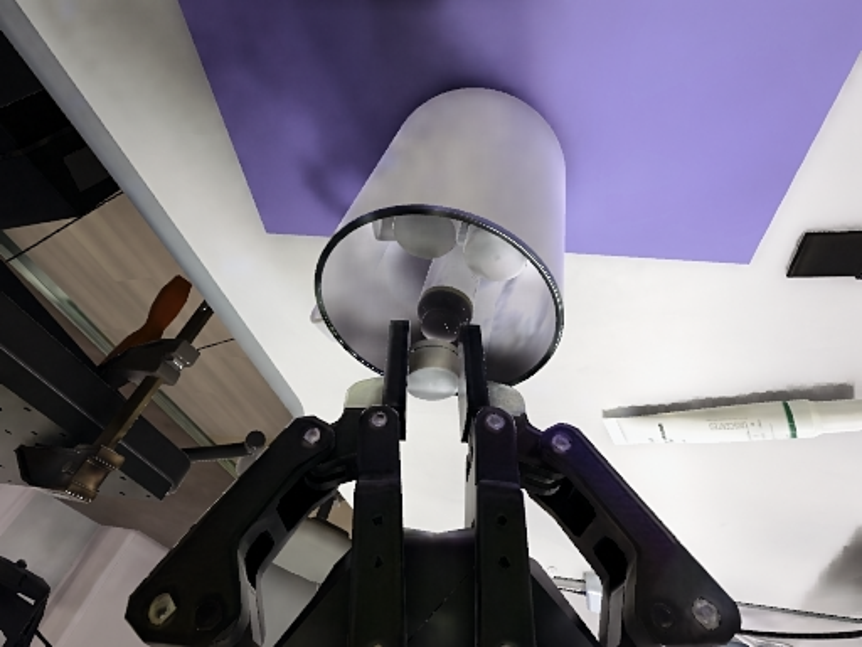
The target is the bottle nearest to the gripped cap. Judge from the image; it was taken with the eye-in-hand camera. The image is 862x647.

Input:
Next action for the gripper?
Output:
Tilt the gripped cap's rear end 12° to the left, pivoting on its leading end. Shift the gripped cap 1.6 mm further from the camera. Then slide it straight on.
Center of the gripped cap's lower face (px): (432, 356)
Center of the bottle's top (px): (439, 330)
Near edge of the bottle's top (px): (443, 316)
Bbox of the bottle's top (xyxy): [420, 315, 459, 343]
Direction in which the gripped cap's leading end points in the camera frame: [0.00, -0.73, 0.69]
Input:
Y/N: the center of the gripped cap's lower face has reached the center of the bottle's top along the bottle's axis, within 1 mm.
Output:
No
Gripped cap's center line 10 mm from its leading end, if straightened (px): (426, 376)
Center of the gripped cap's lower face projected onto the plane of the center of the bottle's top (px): (440, 327)
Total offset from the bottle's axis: 1.6 mm
